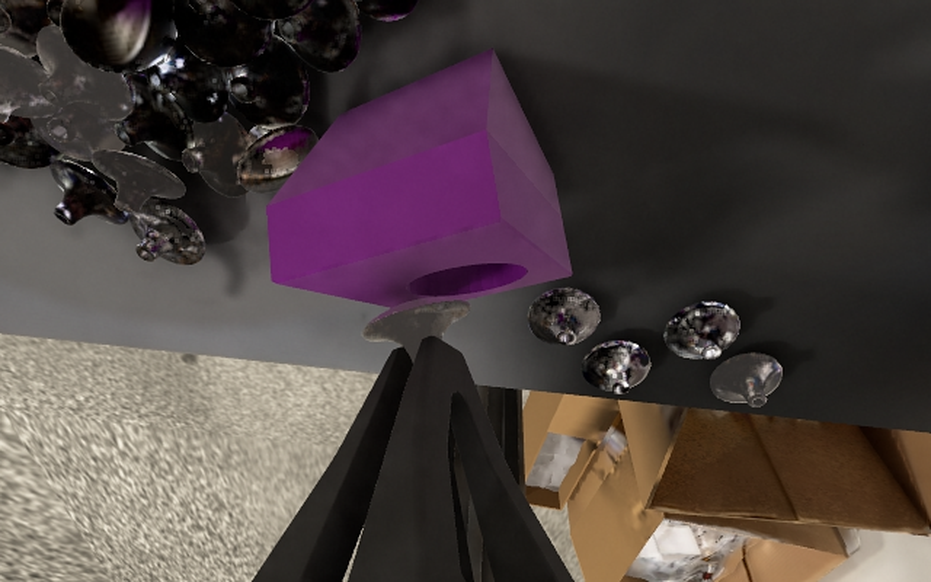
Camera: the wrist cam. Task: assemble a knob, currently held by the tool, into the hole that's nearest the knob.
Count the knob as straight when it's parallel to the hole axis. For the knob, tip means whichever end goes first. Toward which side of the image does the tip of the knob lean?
Left

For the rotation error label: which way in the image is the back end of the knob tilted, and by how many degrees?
Right, 7°

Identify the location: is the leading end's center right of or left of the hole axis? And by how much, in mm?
Left, 16 mm

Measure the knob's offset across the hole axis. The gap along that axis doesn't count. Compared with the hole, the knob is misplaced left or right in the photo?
Left
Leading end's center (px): (413, 303)
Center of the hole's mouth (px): (467, 281)
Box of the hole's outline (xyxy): [406, 263, 527, 296]
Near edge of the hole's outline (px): (468, 265)
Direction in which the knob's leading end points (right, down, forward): [-0.27, -0.94, 0.22]
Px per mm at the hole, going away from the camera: 0.8
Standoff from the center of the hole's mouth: 4 mm
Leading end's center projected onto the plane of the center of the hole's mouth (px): (411, 287)
